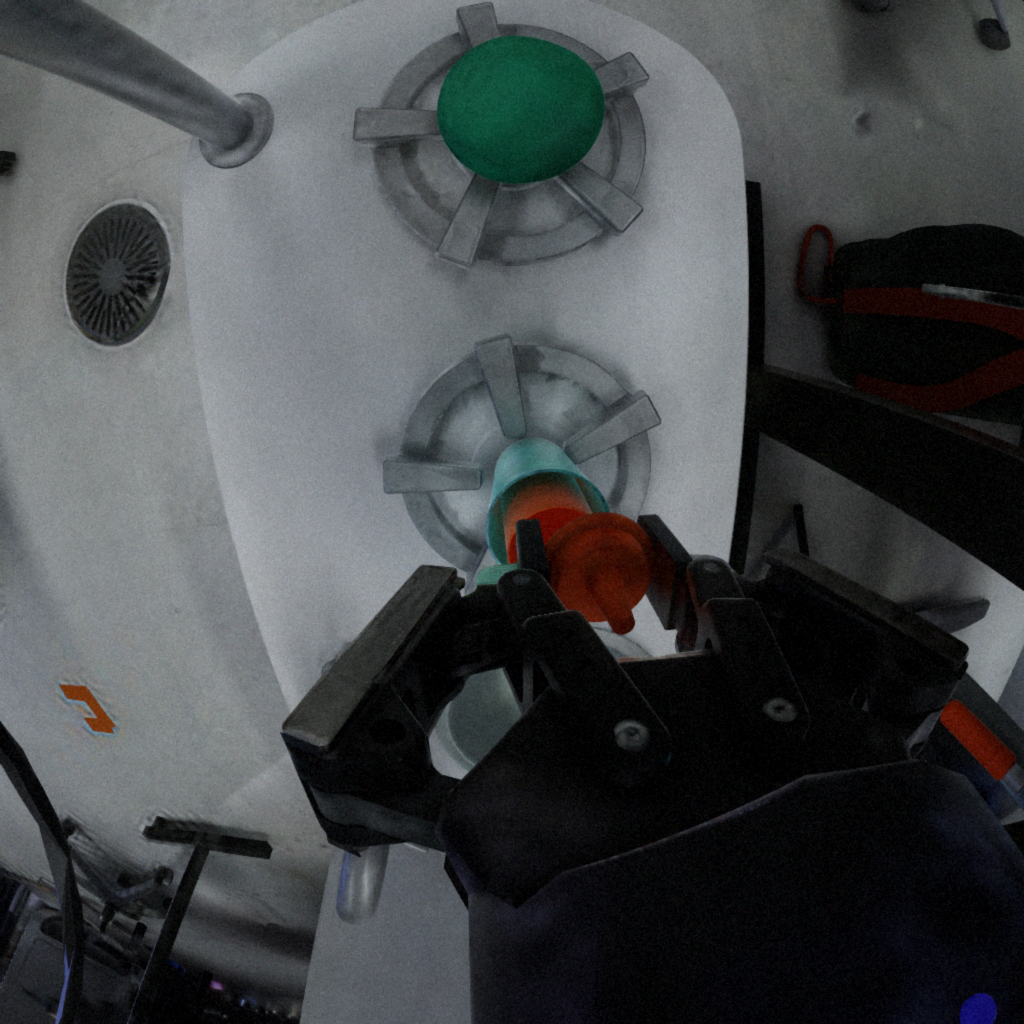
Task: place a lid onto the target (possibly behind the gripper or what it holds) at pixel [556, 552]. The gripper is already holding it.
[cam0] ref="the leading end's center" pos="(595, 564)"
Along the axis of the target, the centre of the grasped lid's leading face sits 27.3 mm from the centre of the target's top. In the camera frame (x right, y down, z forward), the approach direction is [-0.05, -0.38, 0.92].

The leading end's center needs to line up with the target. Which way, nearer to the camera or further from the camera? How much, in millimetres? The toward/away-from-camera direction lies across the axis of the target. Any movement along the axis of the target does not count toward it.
6.1 mm further

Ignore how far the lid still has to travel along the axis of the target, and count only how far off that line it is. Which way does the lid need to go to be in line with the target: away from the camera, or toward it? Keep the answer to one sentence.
It needs to go away from the camera.

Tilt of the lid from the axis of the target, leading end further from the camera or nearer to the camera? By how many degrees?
5° nearer
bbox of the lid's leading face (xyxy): [537, 512, 651, 611]
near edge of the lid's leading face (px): (580, 515)
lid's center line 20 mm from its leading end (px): (613, 603)
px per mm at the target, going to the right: 2.8
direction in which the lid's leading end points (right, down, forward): [-0.11, -0.44, 0.89]
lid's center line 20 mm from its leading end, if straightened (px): (609, 599)
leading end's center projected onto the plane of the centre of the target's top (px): (580, 527)
